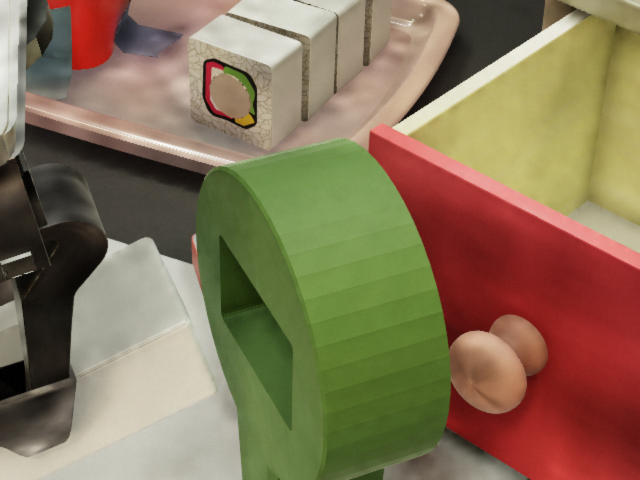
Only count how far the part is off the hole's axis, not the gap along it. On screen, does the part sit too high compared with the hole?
Yes
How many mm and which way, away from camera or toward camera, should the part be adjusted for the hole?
8 mm toward the camera.
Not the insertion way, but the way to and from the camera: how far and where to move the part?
8 mm closer to the camera
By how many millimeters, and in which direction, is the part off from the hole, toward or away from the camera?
8 mm away from the camera
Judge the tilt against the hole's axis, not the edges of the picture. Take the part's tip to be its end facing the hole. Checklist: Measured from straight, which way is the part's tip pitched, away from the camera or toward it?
The tip is pitched 15° toward the camera.
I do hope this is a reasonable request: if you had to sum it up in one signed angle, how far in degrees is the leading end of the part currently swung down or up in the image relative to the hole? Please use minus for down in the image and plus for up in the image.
+10°
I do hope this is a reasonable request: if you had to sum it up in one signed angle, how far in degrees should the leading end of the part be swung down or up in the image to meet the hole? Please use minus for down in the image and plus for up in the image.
-10°
